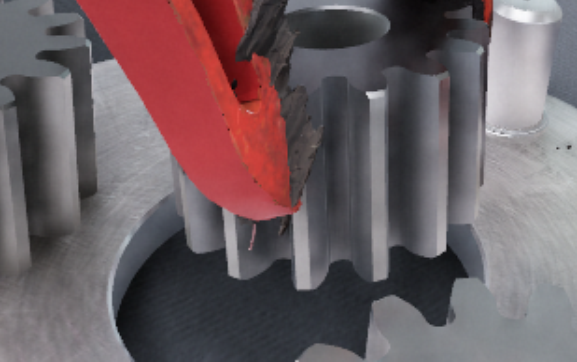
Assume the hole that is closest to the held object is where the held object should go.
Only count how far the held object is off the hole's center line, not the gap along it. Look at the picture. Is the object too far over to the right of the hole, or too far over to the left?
right
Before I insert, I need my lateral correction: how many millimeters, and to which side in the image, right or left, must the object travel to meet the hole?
3 mm, left
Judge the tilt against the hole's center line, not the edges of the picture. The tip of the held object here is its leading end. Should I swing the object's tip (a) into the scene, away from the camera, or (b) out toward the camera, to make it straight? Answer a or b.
a
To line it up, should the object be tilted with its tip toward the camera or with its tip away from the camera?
Tilt it 4° with its tip away from the camera.
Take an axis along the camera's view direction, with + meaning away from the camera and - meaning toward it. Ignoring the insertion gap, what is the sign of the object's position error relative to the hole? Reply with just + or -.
+
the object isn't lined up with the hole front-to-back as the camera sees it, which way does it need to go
forward, toward the camera
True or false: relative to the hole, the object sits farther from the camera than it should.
True
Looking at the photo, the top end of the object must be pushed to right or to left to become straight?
right
